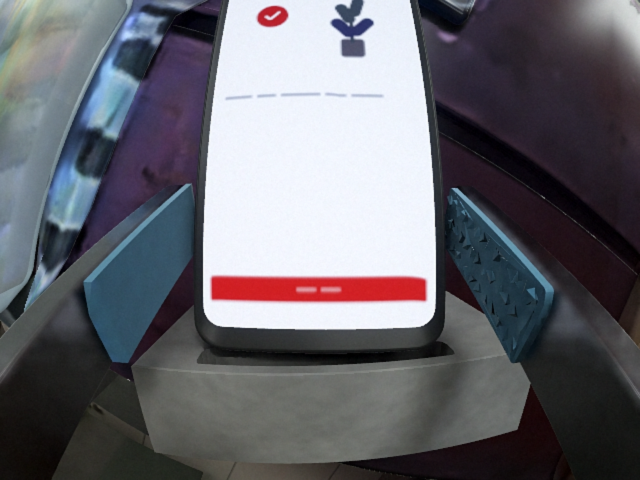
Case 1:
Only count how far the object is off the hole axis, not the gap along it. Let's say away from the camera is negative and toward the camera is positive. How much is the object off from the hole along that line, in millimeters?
-2 mm

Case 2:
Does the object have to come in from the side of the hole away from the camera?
Yes

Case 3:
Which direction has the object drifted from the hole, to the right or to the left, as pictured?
It has drifted to the left.

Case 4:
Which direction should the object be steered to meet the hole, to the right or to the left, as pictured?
It should be steered to the right.

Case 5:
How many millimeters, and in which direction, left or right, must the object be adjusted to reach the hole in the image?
3 mm, right

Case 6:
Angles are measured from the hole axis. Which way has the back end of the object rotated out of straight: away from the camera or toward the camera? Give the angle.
Away from the camera, 9.7°

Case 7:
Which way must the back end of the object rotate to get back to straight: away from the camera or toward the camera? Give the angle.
Toward the camera, 9.7°
